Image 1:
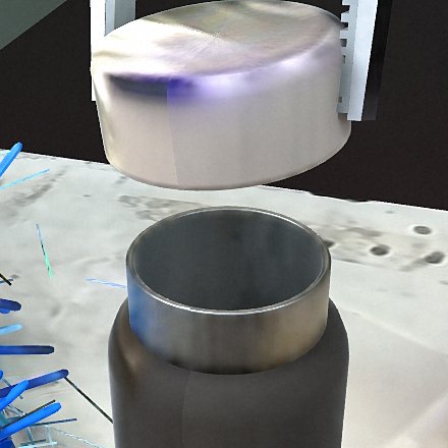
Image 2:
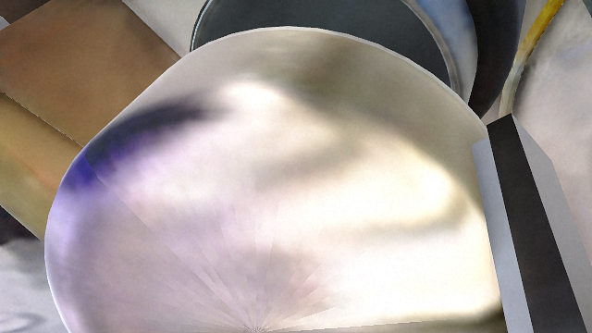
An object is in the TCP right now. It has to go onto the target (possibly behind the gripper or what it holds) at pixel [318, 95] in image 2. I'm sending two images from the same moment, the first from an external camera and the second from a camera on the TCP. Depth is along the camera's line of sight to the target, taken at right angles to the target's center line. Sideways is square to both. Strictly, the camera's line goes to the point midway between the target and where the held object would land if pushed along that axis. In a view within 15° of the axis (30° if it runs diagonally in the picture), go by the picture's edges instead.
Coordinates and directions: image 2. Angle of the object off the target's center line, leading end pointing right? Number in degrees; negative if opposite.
-1
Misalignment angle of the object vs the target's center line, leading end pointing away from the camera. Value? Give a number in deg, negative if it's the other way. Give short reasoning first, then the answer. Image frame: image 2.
Leading end at (309, 219)
20 mm back along its center line: (273, 297)
If it were straight, that would be at (267, 303)
The difference has a component of 8.0 px towards the camera
At about 4.33 px/mm, that's 8.0 / 4.33 = 1.8 mm
Its back end leans asin(1.8 / 20) = 5° that way, so its leading end points away from the camera
Answer: +5
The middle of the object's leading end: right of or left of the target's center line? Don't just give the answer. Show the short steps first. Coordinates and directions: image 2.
Leading end at (309, 219), target at (318, 95)
Gap along the axis ≈ 33.5 mm
Pushed straight on, it lands at (359, 117)
Its miss has a component of 47.1 px right
Scale that way ≈ 4.85 px/mm
Offset = 47.1 / 4.85 = 9.7 mm
Answer: right
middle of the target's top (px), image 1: (228, 254)
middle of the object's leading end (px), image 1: (226, 132)
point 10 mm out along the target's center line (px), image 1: (228, 224)
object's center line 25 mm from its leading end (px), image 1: (218, 45)
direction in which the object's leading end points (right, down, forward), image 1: [0.11, 0.83, 0.55]
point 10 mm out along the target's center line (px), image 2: (302, 120)
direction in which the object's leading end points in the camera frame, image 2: [0.28, -0.51, 0.82]
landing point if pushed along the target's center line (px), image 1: (226, 236)
